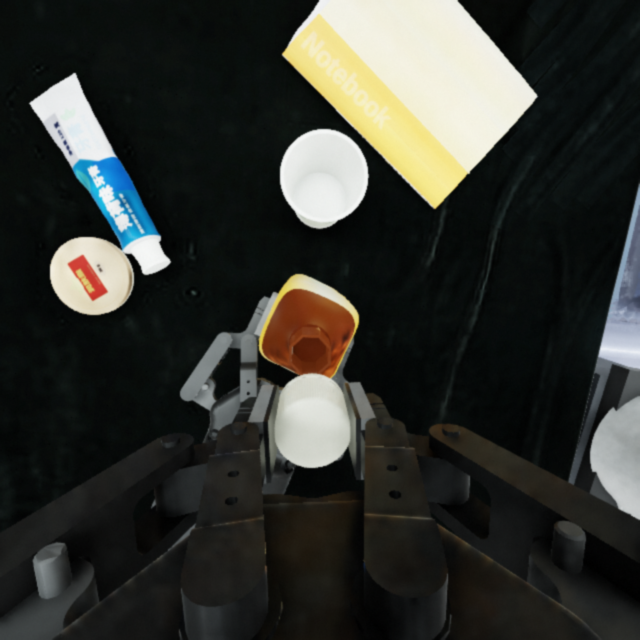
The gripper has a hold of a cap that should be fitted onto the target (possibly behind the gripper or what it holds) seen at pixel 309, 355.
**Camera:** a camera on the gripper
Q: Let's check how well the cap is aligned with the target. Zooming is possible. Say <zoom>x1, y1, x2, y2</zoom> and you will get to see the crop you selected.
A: <zoom>220, 310, 380, 470</zoom>
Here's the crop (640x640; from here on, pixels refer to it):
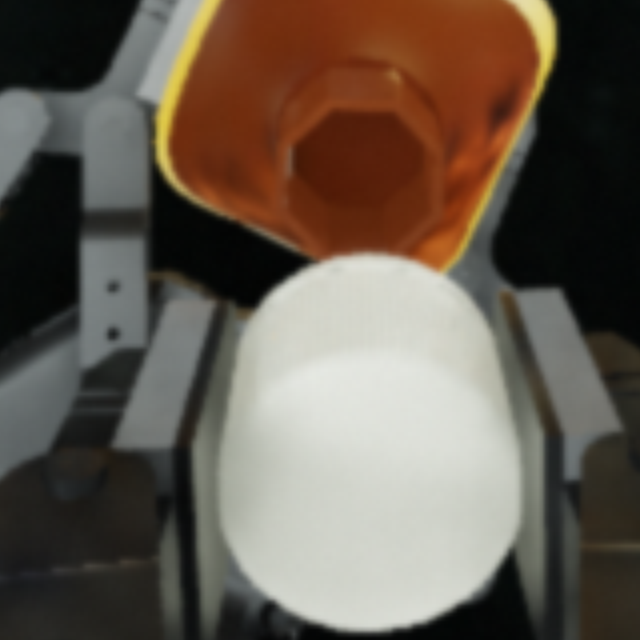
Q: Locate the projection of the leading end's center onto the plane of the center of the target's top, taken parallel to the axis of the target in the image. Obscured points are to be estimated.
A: [363, 284]
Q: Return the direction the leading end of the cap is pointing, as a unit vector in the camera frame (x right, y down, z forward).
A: [-0.04, -0.20, 0.98]
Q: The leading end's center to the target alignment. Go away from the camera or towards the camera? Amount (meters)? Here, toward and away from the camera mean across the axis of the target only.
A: Towards, 0.014 m
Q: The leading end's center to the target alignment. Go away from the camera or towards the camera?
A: Towards
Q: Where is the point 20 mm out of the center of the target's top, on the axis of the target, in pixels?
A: [361, 227]
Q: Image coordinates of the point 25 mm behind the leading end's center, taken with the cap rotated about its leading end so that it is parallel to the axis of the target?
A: [371, 486]
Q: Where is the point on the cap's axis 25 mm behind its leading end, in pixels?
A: [371, 496]
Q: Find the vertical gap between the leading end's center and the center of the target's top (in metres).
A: 0.032 m
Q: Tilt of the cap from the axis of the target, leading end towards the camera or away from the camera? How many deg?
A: Towards, 2.3 deg
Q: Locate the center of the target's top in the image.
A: [359, 182]
